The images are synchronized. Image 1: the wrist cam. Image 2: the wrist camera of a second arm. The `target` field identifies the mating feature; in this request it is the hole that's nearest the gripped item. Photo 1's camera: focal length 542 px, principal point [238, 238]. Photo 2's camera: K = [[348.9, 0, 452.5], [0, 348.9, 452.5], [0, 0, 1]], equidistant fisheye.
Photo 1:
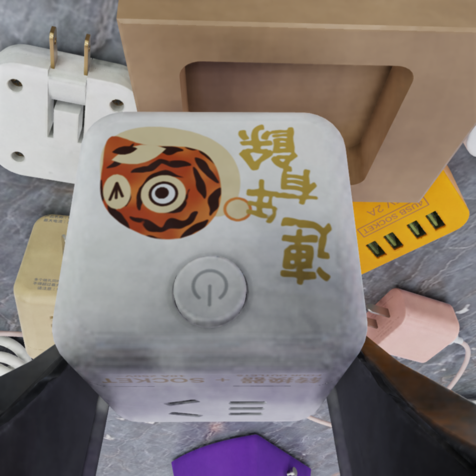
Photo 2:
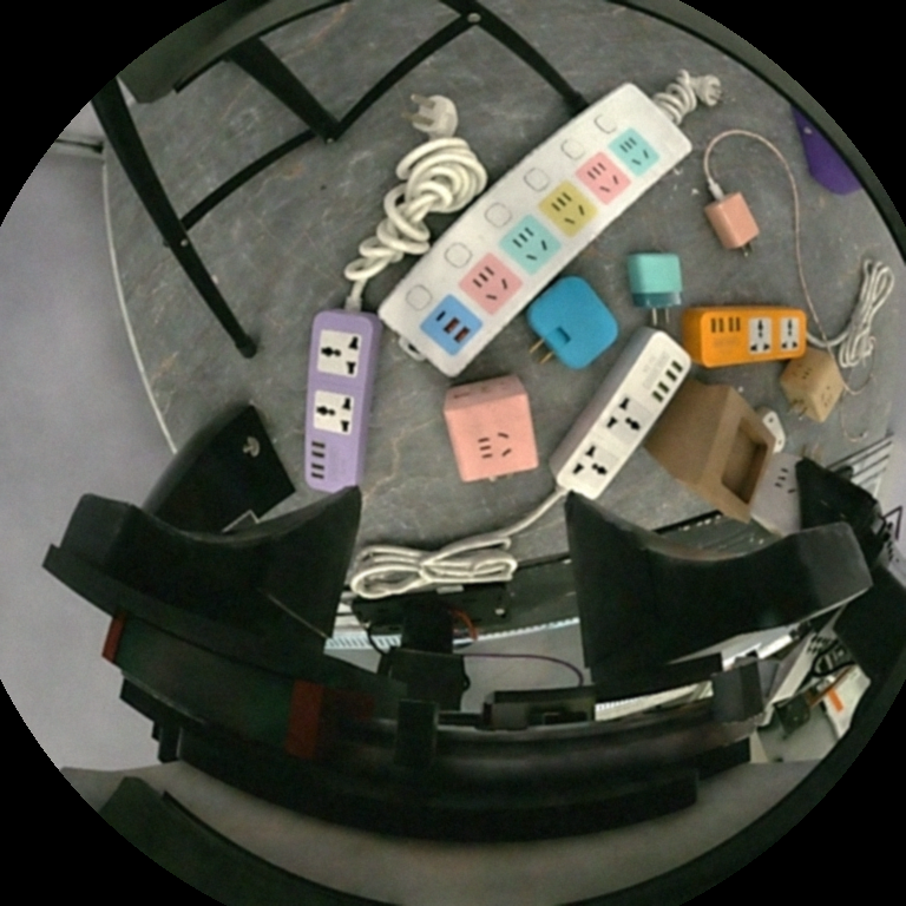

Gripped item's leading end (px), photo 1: [216, 177]
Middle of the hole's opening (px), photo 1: [285, 134]
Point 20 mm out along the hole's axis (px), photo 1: [288, 191]
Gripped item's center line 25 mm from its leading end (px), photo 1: [215, 263]
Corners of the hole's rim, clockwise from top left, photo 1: [177, 60], [420, 66], [361, 185], [189, 182]
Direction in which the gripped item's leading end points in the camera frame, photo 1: [-0.01, -0.88, 0.47]
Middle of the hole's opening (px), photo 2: [746, 462]
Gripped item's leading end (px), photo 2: [770, 491]
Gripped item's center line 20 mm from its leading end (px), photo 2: [787, 498]
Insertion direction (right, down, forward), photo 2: [-0.15, -0.13, 0.98]
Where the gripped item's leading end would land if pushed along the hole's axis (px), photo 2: [750, 486]
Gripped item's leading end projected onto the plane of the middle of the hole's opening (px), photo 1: [218, 103]
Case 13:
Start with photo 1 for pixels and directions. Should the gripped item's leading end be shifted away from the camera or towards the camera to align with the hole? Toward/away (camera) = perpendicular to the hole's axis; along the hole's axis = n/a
Away
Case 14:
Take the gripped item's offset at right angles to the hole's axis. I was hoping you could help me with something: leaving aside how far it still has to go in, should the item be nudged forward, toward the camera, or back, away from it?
back
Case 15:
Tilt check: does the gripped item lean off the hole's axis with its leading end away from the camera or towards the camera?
Away
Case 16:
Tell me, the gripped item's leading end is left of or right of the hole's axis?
Left
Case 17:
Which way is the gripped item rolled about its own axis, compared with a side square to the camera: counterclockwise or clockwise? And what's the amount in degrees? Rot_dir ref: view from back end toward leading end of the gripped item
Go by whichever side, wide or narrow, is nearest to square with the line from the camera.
2° counterclockwise
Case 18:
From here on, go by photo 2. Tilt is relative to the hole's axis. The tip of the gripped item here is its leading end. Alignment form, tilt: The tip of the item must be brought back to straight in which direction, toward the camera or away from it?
The tip must be brought back 2° toward the camera.
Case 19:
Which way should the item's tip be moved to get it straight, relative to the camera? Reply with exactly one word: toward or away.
toward
